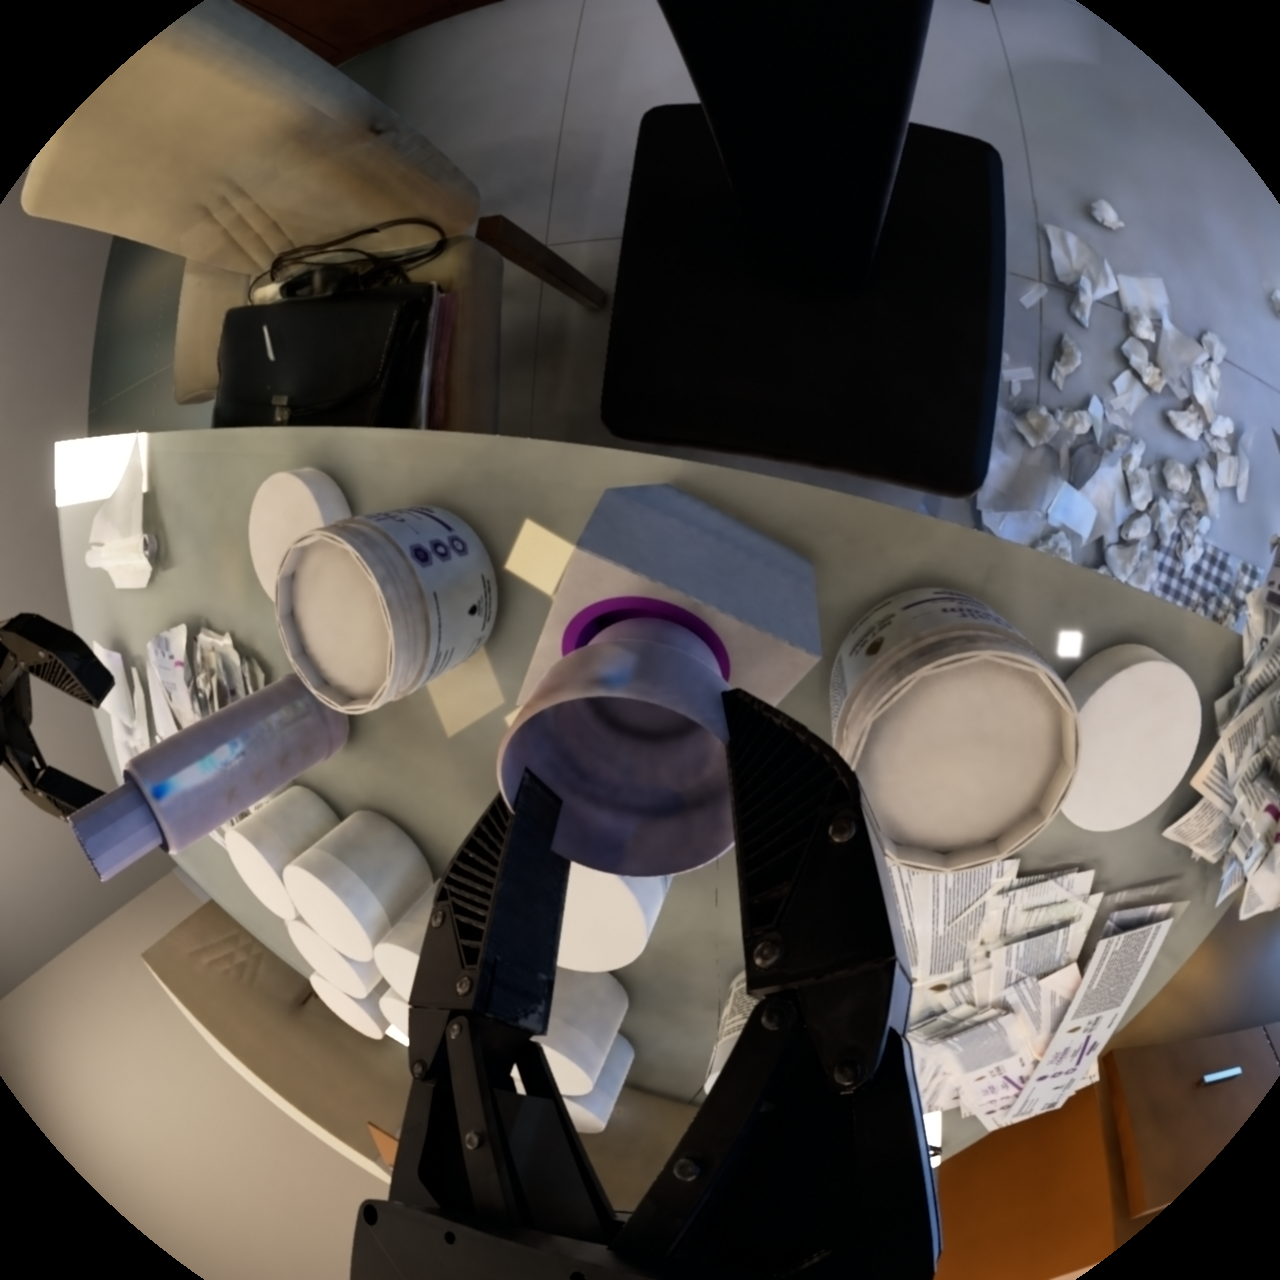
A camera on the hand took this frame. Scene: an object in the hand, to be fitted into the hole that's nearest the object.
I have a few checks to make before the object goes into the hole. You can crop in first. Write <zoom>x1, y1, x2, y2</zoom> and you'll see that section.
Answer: <zoom>470, 560, 800, 890</zoom>
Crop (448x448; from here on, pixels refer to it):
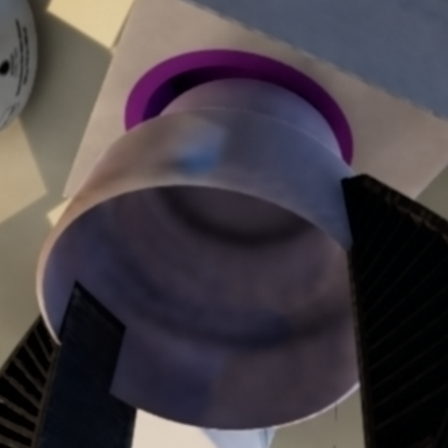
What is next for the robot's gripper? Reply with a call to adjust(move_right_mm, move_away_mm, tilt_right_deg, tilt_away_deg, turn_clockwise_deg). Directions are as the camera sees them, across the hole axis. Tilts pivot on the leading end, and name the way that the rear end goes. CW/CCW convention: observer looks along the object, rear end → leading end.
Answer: adjust(-3.1, -0.3, 0, 15, 0)
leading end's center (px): [244, 161]
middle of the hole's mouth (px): [236, 142]
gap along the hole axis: 5.3 mm
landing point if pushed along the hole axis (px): [248, 146]
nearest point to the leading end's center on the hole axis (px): [232, 157]
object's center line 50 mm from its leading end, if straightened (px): [199, 344]
